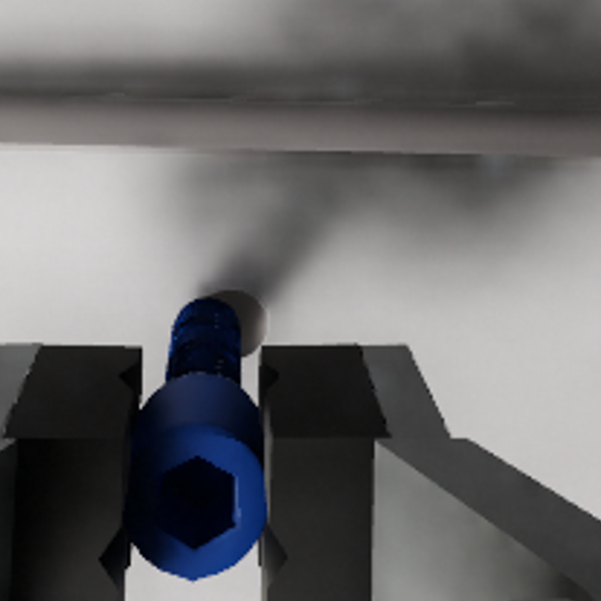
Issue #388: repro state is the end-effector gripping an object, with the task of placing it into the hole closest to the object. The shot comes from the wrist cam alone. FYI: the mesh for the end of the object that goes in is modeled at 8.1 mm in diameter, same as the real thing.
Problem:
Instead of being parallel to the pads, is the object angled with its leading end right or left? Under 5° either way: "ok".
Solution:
ok
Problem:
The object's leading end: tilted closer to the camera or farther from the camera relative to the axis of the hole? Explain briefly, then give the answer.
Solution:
If it were straight, the object would be seen about 37° from end-on
It's seen about 26° from end-on
Its rear end leans 37 - 26 = 11° closer to the camera, so its leading end points farther from the camera
=> farther
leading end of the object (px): (206, 330)
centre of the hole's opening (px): (230, 325)
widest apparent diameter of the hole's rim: 74 px
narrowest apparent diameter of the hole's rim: 68 px
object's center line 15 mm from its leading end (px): (201, 406)
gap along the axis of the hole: 1.0 mm
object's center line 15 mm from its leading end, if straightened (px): (200, 434)
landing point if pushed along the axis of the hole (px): (206, 324)
